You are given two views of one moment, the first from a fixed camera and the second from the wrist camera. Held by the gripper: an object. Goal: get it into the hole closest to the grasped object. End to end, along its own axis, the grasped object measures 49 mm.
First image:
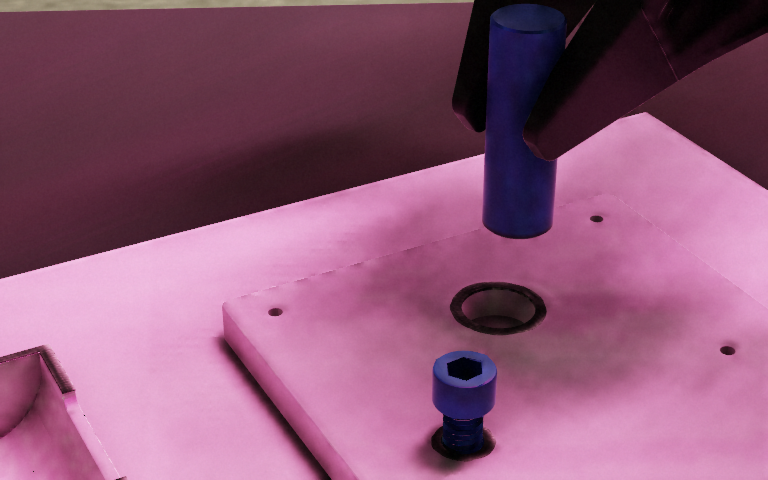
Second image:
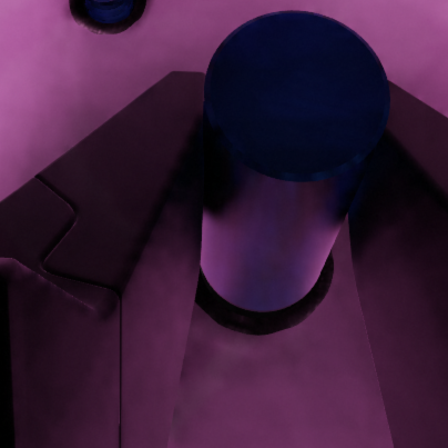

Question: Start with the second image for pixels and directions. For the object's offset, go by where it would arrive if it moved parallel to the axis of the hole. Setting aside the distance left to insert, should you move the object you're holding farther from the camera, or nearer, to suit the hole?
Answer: Farther

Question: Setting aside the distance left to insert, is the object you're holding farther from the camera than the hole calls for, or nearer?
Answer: Nearer
